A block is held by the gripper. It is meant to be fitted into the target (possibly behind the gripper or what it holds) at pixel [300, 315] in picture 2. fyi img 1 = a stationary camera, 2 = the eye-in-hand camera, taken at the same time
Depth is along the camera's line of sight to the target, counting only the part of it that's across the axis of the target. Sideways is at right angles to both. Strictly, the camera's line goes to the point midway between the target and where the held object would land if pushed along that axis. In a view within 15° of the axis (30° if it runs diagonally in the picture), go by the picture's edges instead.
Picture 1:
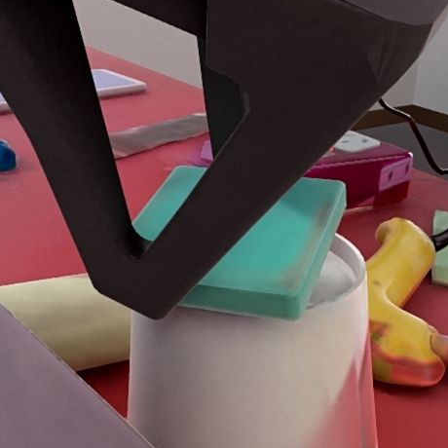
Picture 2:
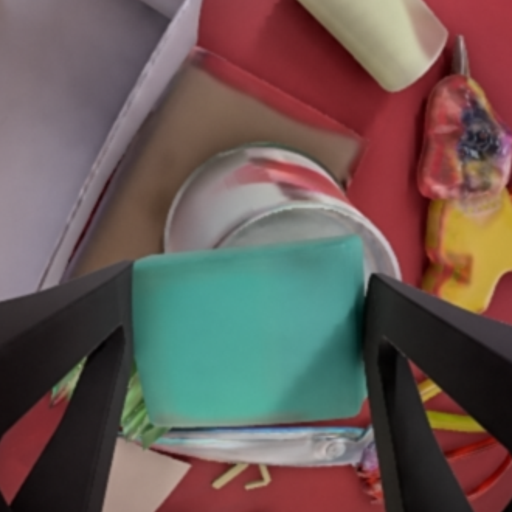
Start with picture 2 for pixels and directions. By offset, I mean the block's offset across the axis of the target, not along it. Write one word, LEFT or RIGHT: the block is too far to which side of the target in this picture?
LEFT
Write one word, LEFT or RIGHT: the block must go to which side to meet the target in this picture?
RIGHT
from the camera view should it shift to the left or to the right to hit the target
to the right
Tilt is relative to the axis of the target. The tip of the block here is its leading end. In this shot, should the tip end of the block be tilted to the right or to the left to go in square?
It should be tilted to the left.
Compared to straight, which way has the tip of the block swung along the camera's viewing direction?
Away from the camera
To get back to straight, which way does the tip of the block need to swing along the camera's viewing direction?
Toward the camera
